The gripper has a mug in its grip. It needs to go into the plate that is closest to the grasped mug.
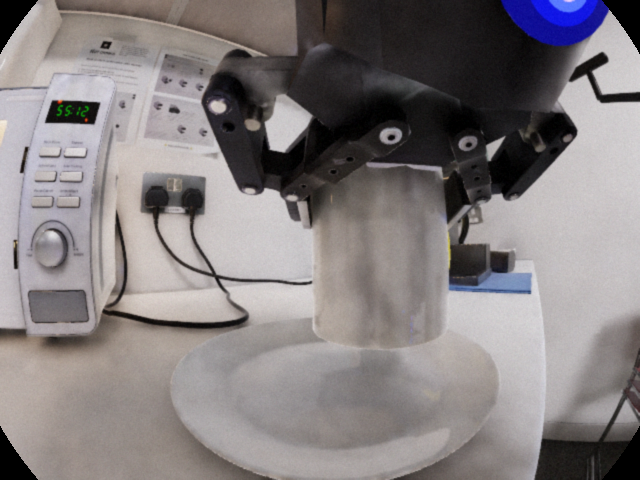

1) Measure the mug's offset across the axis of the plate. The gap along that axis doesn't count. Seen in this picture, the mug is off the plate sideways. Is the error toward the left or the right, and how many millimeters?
Toward the right, 27.0 mm
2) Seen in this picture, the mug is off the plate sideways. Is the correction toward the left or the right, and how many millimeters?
Toward the left, 27.0 mm
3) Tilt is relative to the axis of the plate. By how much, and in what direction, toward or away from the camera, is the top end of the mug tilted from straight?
3° away from the camera
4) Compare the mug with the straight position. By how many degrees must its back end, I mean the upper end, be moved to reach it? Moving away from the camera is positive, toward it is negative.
-3°
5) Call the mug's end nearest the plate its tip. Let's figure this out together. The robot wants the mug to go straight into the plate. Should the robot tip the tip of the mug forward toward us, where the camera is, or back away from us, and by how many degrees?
Back away from us, 3 degrees.
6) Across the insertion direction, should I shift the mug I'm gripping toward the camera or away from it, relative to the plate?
I should shift it toward the camera.
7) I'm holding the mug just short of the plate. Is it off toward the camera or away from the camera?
It's off away from the camera.
